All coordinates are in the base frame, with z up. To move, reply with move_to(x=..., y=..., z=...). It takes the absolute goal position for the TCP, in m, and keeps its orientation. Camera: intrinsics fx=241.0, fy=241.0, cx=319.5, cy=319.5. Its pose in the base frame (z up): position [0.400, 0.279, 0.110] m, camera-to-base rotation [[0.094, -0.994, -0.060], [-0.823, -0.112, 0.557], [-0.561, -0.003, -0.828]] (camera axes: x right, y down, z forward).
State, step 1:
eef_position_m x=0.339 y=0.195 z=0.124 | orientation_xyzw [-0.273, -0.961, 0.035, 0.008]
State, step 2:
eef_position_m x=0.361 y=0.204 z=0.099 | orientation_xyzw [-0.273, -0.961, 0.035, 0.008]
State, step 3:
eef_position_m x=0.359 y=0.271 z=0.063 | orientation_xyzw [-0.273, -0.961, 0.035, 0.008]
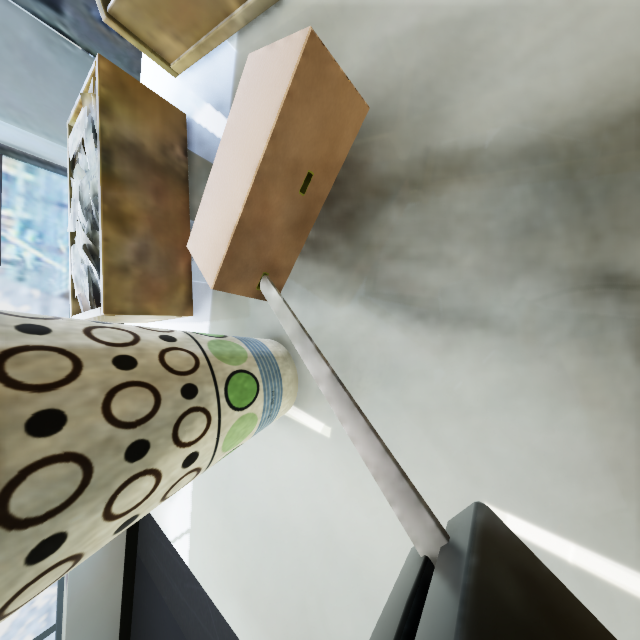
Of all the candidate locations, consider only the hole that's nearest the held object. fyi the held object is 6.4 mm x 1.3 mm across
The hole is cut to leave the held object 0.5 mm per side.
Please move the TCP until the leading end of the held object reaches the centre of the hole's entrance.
move_to(x=0.359, y=0.277, z=0.058)
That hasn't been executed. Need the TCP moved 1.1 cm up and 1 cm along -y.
move_to(x=0.359, y=0.261, z=0.074)
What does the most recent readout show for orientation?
[-0.273, -0.961, 0.035, 0.008]
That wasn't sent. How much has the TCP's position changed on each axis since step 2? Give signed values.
x=-0.002 y=0.067 z=-0.036
